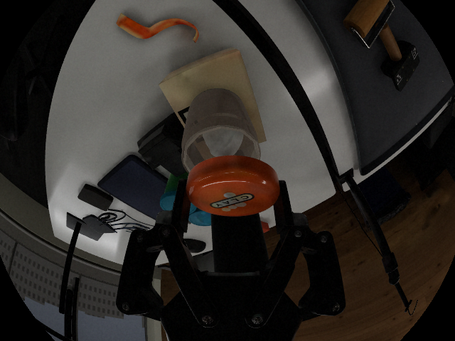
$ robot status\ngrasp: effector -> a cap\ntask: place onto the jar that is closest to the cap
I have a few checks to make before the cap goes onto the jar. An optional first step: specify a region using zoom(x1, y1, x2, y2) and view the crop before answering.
zoom(110, 70, 280, 240)
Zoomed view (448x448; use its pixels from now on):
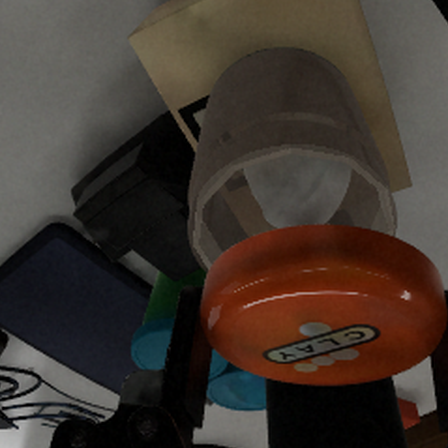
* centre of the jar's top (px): [294, 237]
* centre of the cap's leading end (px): [323, 301]
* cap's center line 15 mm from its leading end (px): [323, 346]
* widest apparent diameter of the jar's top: 201 px
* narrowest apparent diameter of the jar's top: 150 px
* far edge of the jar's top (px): [304, 301]
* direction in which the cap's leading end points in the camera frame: [0.03, -0.81, 0.59]
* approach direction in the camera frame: [-0.10, -0.71, 0.69]
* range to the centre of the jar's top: 14.0 cm

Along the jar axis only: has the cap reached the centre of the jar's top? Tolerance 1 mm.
no
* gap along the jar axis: 1.9 cm
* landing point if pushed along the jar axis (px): [316, 256]
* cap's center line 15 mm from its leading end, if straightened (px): [330, 342]

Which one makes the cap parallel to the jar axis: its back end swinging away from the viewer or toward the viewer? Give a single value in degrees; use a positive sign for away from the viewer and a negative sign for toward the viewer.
-8

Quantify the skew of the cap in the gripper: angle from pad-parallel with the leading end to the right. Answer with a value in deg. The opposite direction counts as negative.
1

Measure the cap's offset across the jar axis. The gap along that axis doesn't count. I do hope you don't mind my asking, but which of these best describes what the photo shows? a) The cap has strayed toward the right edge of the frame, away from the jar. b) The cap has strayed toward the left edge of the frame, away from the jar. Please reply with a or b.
a

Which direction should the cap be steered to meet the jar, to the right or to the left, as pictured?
It should be steered to the left.

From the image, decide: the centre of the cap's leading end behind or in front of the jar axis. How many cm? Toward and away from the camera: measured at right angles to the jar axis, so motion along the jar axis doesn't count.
behind, 1.0 cm

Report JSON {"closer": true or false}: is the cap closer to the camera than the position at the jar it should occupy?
{"closer": false}
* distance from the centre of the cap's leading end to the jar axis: 1.2 cm
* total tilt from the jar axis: 11°
